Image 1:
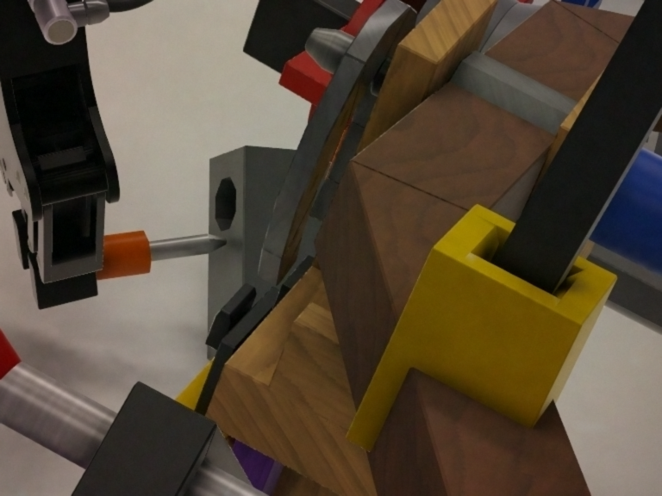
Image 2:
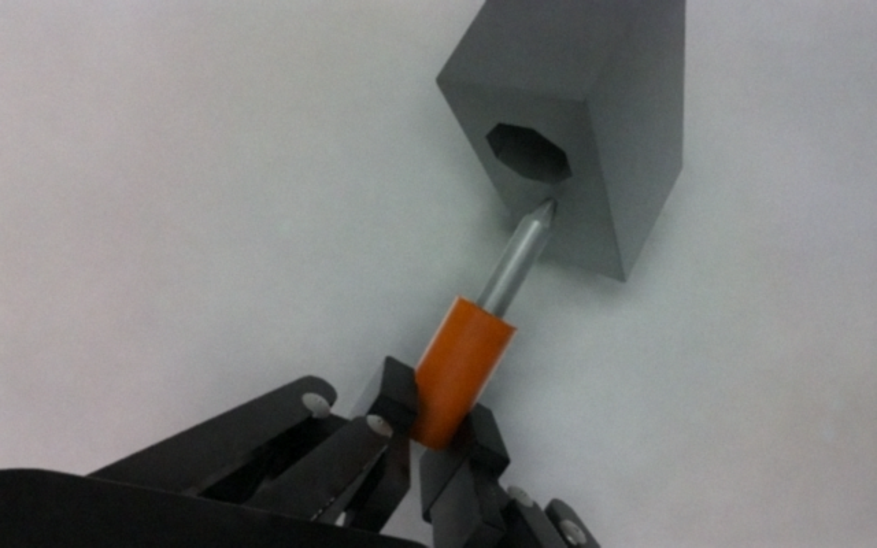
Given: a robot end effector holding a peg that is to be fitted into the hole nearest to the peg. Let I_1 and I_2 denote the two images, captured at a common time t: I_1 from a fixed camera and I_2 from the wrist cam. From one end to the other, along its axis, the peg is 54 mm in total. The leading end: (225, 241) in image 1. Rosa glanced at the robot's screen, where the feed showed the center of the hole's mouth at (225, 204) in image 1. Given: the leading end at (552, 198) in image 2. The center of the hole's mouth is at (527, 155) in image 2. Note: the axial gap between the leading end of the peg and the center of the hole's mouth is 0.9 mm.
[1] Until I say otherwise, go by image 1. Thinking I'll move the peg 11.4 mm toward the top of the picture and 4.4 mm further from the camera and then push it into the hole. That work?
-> Not yet. Tilt the peg's tail end 11° toward the top of the picture and 5° nearer to the camera, pivoting on its leading end. Then make that move, and push it straight in.
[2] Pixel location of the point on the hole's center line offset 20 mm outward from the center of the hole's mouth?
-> (165, 199)
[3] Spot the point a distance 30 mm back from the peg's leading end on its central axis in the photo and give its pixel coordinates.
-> (132, 253)
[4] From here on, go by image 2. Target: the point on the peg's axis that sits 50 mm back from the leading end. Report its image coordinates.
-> (428, 413)
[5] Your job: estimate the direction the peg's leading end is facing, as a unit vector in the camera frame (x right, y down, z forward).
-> [0.50, -0.87, -0.03]
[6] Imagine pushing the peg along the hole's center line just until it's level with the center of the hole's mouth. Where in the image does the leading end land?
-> (554, 195)
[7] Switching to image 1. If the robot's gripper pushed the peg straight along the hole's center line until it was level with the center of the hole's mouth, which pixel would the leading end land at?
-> (228, 241)
